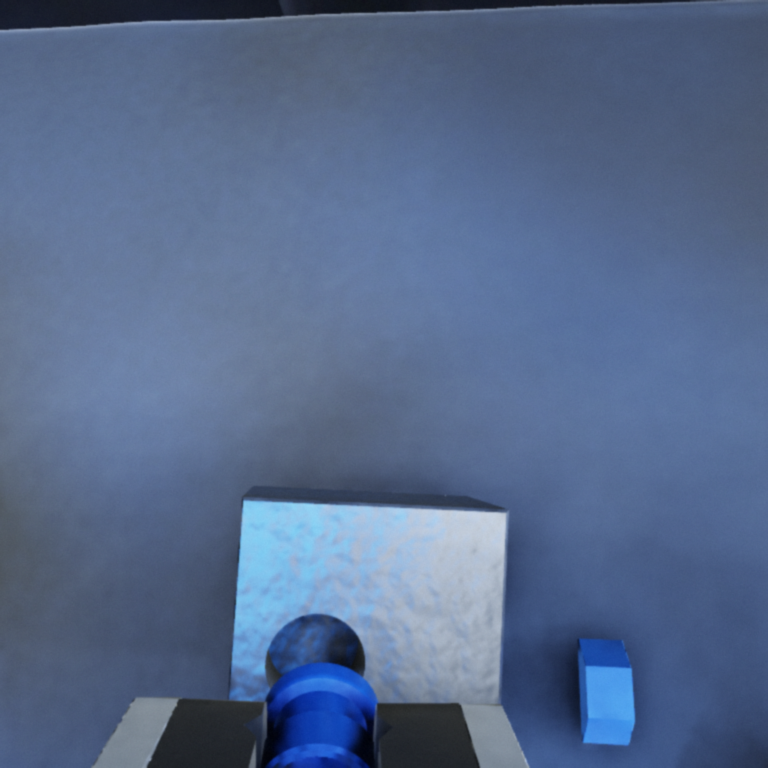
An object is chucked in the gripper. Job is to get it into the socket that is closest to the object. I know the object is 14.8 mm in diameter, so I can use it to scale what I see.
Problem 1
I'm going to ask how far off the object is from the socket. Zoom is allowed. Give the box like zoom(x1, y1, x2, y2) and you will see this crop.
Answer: zoom(150, 448, 470, 768)
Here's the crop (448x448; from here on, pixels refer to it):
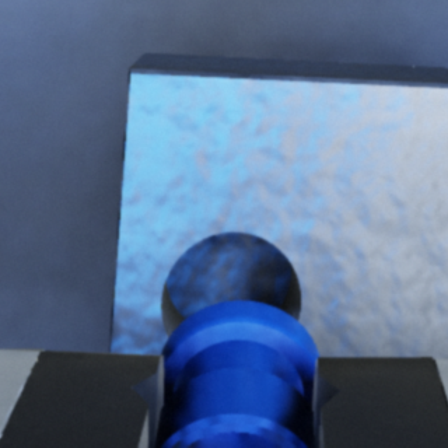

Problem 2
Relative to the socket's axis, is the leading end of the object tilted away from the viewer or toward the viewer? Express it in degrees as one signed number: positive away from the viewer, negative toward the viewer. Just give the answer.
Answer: -15

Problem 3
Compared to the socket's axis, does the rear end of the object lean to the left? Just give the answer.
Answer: yes

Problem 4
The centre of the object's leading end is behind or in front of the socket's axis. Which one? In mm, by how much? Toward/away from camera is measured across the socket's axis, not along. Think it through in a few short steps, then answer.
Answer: Leading end at [240, 370], socket at [231, 302]
Gap along the axis ≈ 25.6 mm
Pushed straight in, it lands at [232, 288]
Its miss has a component of 13.8 px toward the viewer
Scale that way ≈ 8.85 px/mm
Offset = 13.8 / 8.85 = 1.6 mm
So: in front, 1.6 mm
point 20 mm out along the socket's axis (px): [236, 365]
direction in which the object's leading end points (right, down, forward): [-0.04, -0.18, 0.98]
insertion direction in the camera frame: [-0.12, 0.08, 0.99]
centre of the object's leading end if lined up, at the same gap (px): [238, 388]
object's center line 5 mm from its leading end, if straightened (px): [242, 391]
